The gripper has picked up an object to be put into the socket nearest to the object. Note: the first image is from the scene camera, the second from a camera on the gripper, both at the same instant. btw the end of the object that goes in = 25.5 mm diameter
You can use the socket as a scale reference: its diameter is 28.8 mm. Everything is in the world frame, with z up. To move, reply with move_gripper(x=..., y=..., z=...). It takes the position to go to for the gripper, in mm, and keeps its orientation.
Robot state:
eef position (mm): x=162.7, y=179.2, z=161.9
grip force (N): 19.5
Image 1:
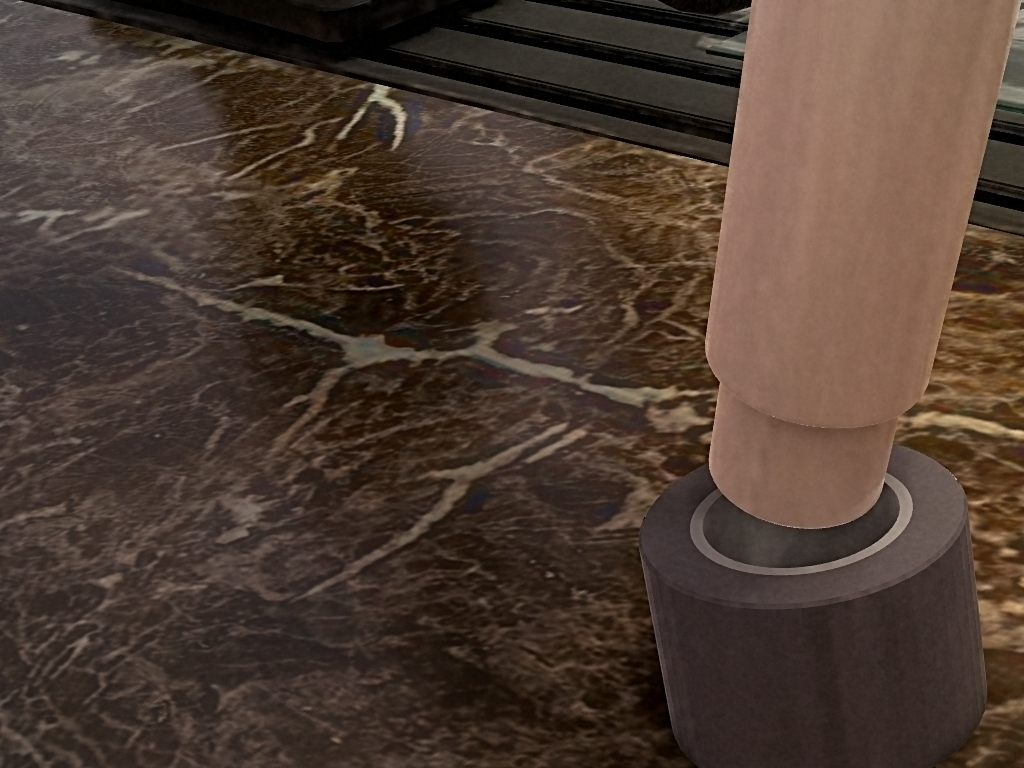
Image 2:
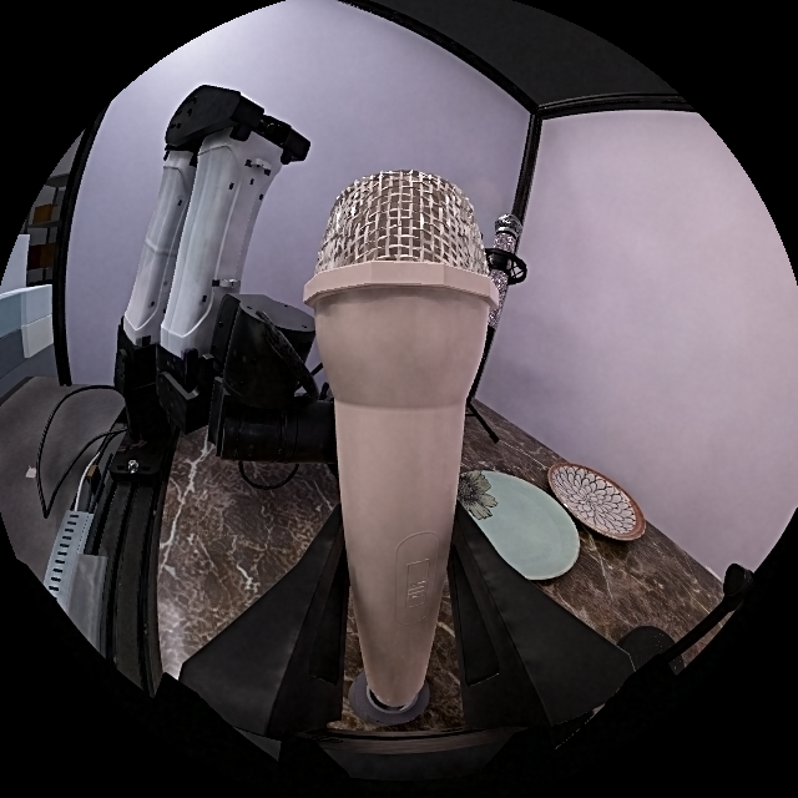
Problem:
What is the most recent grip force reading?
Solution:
19.5 N
